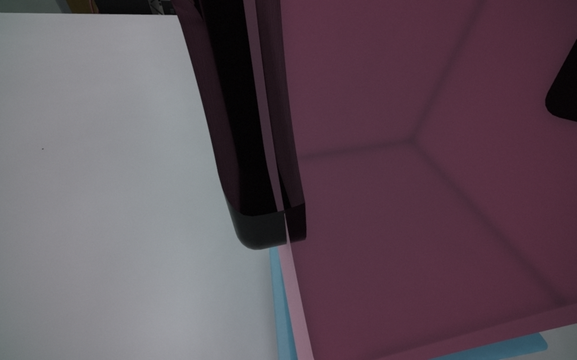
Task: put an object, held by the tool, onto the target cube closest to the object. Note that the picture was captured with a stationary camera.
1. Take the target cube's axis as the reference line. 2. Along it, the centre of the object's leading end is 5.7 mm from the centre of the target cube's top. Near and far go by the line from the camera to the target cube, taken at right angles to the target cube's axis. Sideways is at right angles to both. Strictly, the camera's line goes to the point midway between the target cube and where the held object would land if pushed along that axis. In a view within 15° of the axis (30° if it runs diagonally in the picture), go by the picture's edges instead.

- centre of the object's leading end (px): x=376, y=217
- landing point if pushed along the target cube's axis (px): x=369, y=227
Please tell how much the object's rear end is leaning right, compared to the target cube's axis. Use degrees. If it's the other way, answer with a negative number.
-2
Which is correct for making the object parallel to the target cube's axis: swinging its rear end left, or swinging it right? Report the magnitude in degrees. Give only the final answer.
right, 2°
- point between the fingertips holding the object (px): x=457, y=181
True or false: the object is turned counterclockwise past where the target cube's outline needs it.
True
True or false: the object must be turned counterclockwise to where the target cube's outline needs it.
False
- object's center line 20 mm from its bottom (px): x=400, y=170
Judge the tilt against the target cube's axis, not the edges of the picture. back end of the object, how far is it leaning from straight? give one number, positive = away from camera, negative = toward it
-5°
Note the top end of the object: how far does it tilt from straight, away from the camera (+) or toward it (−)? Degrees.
-5°
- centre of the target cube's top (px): x=377, y=241
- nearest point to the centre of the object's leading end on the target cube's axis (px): x=385, y=231
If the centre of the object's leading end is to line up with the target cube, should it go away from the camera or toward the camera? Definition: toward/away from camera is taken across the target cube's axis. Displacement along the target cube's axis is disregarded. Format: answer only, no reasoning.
toward
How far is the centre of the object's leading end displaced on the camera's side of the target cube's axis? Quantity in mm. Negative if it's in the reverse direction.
-2.9
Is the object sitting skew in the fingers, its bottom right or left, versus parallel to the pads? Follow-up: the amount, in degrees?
left, 1°
